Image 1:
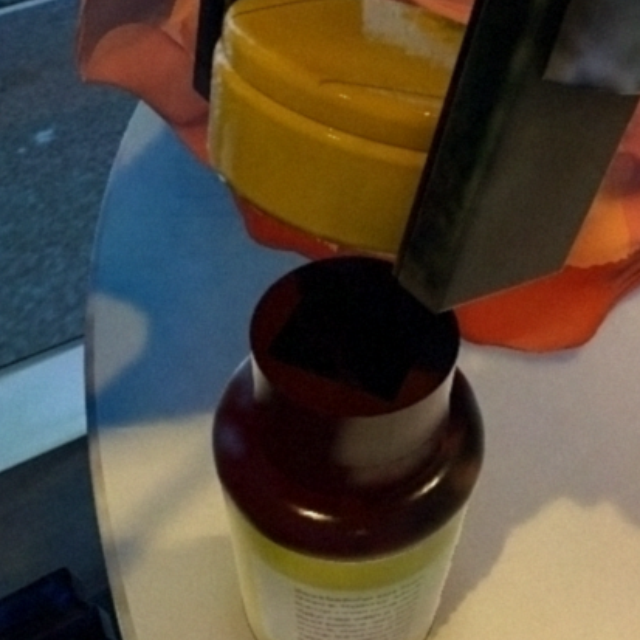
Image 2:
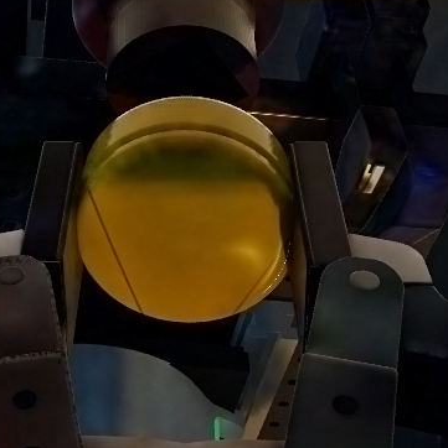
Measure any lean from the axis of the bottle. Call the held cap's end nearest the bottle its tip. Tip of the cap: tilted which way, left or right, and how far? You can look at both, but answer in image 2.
2° to the right
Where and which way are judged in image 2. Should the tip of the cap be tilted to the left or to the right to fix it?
The tip should be tilted to the left.
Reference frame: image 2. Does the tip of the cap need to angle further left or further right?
Further left
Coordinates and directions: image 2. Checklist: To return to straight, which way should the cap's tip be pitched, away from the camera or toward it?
The tip should be pitched 16° toward the camera.
